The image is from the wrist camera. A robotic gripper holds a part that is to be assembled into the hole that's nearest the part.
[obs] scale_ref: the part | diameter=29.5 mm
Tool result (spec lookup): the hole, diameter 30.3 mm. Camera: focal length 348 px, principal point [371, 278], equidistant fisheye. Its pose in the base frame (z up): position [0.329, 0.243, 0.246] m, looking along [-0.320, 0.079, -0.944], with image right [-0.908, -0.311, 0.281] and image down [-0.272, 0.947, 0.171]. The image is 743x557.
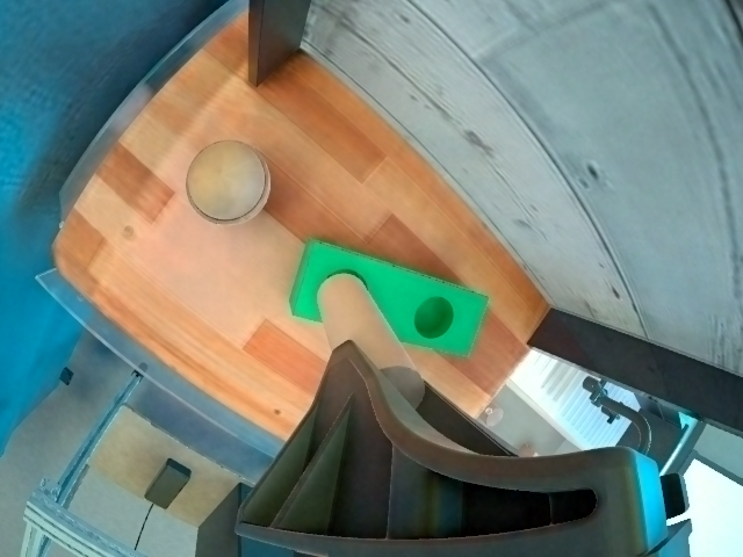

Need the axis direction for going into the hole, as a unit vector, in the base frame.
[0.00, 0.00, -1.00]
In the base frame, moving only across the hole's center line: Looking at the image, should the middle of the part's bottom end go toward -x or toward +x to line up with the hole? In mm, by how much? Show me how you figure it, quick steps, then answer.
Move to the right ≈ 4.0 mm, along [-0.95, -0.32, 0.00]
Move toward the bottom of the picture ≈ 0.4 mm, along [-0.32, 0.95, 0.00]
x: 4.0 × -0.95 + 0.4 × -0.32 = -3.9 mm
Answer: -x, 3.9 mm
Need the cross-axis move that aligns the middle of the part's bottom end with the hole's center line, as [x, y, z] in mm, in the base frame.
[-3.9, -0.9, 0.0]
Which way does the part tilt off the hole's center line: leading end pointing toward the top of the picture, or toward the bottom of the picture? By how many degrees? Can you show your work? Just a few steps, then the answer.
Leading end at [341, 297]
50 mm back along its center line: [361, 341]
If it were straight, that would be at [364, 321]
The difference has a component of 20.8 px toward the bottom of the picture
At about 2.07 px/mm, that's 20.8 / 2.07 = 10.0 mm
Its rear end leans asin(10.0 / 50) = 12° that way, so its leading end points toward the top of the picture
Answer: up, 12°
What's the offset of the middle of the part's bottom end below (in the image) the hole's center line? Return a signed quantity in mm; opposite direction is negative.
-0.4
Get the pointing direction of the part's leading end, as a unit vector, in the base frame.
[0.05, -0.20, -0.98]
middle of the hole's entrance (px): [344, 293]
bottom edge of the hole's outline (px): [344, 316]
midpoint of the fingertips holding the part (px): [372, 359]
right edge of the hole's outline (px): [368, 291]
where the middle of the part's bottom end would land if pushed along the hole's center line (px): [338, 292]
